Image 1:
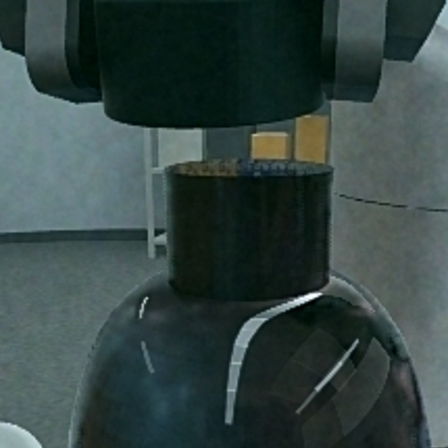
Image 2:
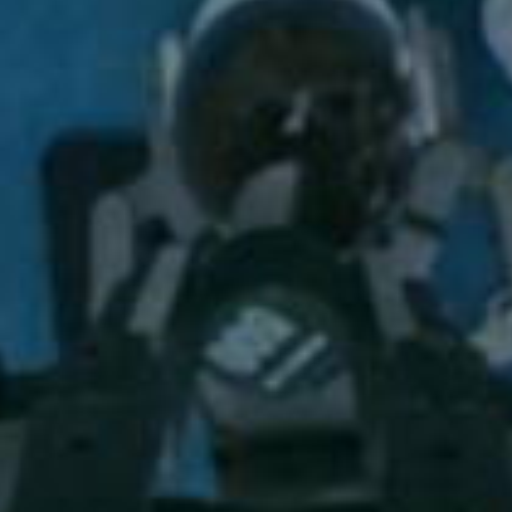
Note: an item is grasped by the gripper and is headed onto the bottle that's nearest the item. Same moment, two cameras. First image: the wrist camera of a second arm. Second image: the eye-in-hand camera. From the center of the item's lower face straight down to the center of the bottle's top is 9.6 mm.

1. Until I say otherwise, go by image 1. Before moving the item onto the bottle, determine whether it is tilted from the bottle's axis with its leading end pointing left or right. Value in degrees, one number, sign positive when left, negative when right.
-1

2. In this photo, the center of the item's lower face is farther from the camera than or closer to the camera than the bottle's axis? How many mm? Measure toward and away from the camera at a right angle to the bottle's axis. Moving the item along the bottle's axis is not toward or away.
7.5 mm closer

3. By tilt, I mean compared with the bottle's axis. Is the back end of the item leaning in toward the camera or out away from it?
toward

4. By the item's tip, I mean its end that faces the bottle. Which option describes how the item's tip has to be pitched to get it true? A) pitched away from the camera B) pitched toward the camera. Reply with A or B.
B
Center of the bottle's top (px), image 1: [249, 165]
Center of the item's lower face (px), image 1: [214, 100]
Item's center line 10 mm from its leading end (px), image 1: [212, 25]
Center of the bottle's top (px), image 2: [294, 220]
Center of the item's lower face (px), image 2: [275, 282]
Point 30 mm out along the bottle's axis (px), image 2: [294, 306]
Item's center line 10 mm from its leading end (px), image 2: [274, 323]
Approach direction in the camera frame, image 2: [0.05, -0.34, 0.94]
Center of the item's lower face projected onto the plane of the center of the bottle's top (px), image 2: [276, 256]
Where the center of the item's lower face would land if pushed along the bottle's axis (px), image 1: [214, 171]

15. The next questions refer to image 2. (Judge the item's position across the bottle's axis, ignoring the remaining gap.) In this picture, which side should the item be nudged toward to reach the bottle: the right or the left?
It should be nudged toward the right.

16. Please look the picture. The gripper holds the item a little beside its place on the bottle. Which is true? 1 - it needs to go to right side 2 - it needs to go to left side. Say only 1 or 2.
1
